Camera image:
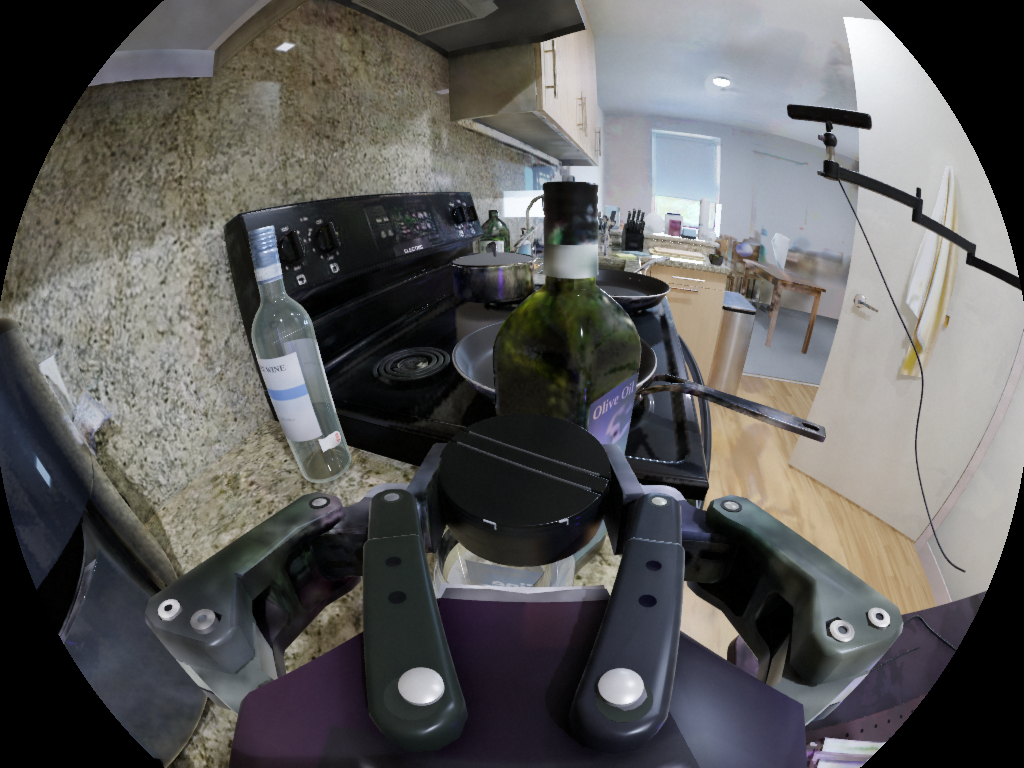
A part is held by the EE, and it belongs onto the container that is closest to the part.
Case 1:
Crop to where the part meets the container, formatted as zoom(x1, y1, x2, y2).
zoom(390, 410, 700, 720)
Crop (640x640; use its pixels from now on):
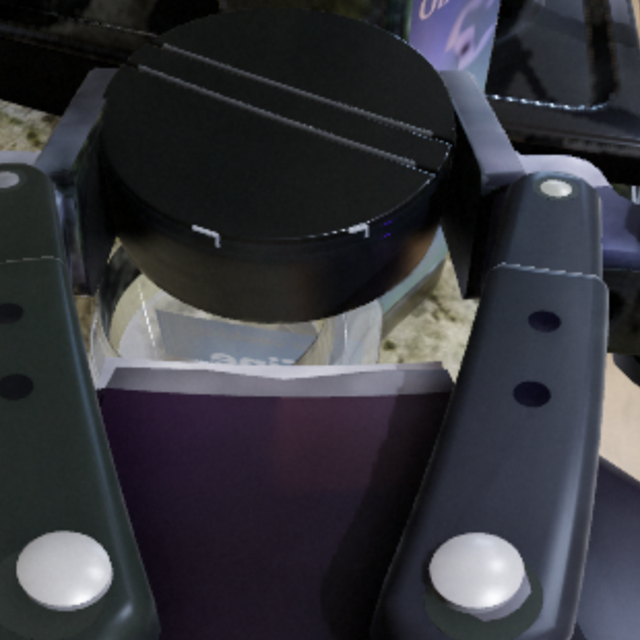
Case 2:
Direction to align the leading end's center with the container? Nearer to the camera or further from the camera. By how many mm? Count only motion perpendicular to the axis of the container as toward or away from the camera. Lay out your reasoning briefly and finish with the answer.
Leading end at (276, 190), container at (212, 290)
Gap along the axis ≈ 35.7 mm
Pushed straight on, it lands at (277, 304)
Its miss has a component of 17.8 px nearer to the camera
Scale that way ≈ 3.9 px/mm
Offset = 17.8 / 3.9 = 4.6 mm
Answer: further, 4.6 mm
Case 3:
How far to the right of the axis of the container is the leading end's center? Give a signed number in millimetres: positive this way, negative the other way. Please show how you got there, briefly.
Leading end at (276, 190), container at (212, 290)
Gap along the axis ≈ 35.7 mm
Pushed straight on, it lands at (277, 304)
Its miss has a component of 64.2 px to the right
Scale that way ≈ 4.89 px/mm
Offset = 64.2 / 4.89 = 13.1 mm
Answer: 13.1
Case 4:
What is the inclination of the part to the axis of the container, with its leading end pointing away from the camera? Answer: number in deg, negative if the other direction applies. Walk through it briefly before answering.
If it were straight, the part would be seen about 42° from end-on
It's seen about 44° from end-on
Its upper end leans 44 - 42 = 2° further from the camera, so its leading end points nearer to the camera
Answer: -2
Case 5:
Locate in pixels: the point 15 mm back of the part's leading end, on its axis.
(276, 124)
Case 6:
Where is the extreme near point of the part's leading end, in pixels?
(293, 326)
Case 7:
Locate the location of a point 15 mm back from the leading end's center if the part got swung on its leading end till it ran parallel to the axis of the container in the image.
(275, 126)
